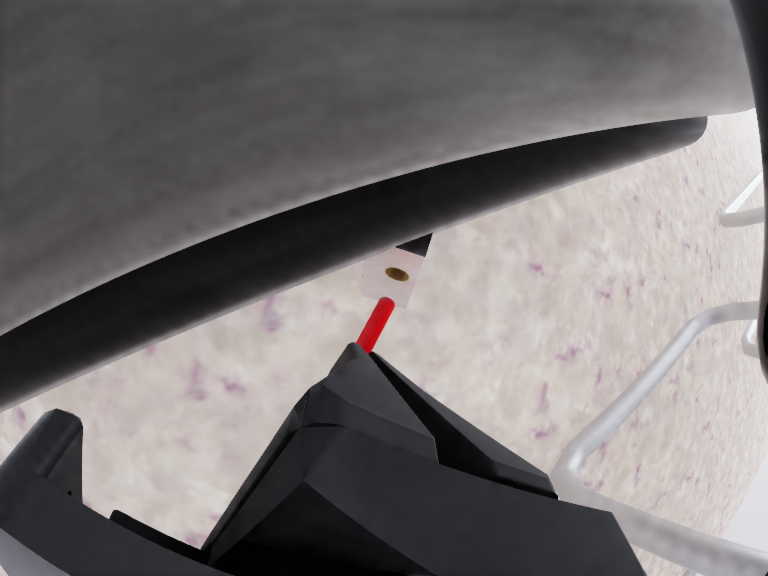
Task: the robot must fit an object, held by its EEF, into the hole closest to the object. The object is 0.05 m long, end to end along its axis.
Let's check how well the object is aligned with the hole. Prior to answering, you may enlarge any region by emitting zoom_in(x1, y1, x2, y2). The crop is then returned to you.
zoom_in(300, 240, 440, 380)
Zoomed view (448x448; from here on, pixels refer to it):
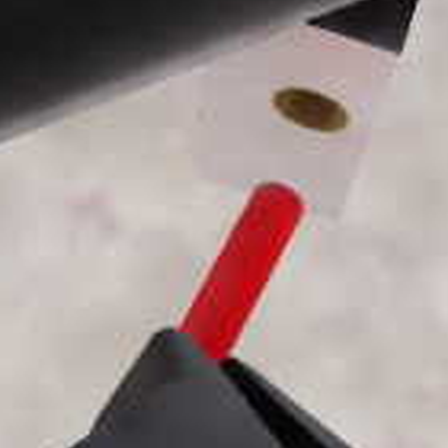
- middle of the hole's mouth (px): [310, 110]
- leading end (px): [286, 188]
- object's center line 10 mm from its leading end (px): [245, 265]
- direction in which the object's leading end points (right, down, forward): [0.46, -0.84, 0.31]
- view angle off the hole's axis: 61 deg
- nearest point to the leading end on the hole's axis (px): [282, 191]
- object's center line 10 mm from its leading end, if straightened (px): [258, 267]
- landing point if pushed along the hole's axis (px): [314, 106]

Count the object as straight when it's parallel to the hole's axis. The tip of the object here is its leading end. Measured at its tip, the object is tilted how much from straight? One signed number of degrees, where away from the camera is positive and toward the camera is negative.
-8°

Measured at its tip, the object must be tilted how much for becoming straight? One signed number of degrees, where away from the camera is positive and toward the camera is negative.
+8°

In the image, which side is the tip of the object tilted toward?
Right

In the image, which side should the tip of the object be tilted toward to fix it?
Left
